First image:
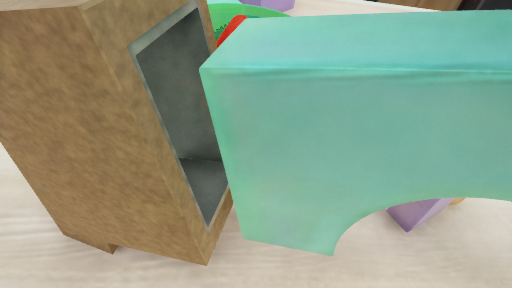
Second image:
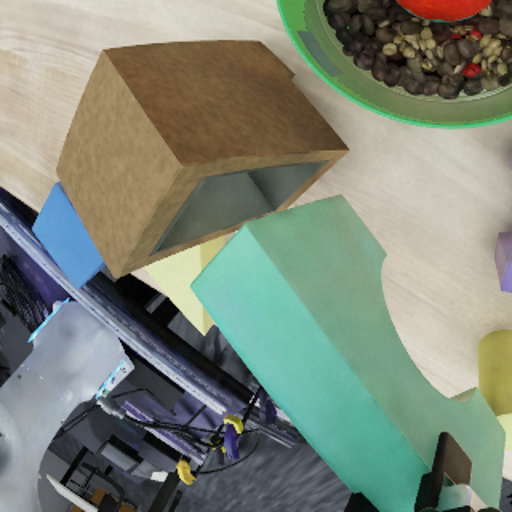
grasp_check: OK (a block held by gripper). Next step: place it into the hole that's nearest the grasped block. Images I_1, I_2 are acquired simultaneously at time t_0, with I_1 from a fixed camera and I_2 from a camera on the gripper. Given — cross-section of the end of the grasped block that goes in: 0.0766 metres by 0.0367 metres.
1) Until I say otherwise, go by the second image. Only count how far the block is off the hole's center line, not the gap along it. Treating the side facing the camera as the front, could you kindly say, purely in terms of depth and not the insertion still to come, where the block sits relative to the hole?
Behind it

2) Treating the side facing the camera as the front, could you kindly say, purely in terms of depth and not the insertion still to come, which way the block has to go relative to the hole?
Toward the front

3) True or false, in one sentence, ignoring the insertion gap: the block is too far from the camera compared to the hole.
True, it is too far from the camera.
